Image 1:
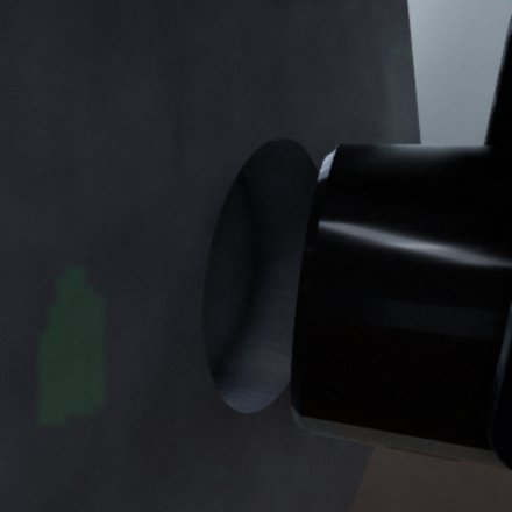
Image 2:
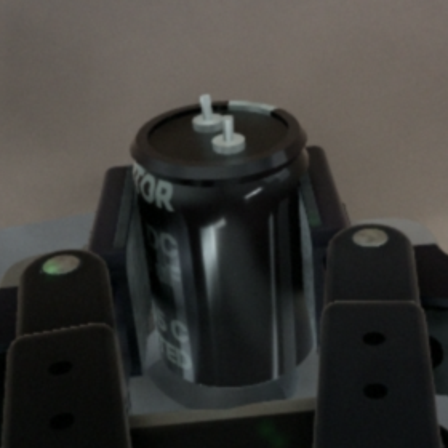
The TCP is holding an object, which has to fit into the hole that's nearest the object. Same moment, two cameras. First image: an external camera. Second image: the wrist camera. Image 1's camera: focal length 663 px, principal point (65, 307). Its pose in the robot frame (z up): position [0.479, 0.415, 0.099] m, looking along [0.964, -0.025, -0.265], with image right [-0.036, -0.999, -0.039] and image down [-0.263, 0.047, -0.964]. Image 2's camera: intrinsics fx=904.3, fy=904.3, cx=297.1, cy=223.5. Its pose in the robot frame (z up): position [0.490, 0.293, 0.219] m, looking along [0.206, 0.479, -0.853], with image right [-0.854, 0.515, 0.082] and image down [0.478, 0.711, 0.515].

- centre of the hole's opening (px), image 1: (273, 278)
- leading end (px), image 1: (314, 288)
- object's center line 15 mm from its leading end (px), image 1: (478, 305)
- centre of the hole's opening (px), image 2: (222, 362)
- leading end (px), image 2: (237, 341)
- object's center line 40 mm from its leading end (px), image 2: (220, 152)
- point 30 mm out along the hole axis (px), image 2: (253, 233)
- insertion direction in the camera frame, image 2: [-0.22, 0.84, 0.49]
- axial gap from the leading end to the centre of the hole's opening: 5.5 mm
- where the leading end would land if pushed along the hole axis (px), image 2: (232, 362)
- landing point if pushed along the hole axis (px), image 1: (266, 282)
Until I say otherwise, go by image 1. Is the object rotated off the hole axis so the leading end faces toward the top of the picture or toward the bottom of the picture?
down
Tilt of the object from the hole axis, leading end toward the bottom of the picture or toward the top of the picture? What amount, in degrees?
down, 1.7 deg
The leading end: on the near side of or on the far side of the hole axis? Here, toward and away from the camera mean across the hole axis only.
near side
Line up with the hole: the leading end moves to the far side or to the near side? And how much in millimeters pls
far side, 1.7 mm
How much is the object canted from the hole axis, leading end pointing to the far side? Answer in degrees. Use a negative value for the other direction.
-14.9
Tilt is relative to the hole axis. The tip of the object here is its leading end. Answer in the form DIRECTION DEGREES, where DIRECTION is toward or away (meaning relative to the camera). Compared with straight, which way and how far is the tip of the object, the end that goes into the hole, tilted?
toward 14.9
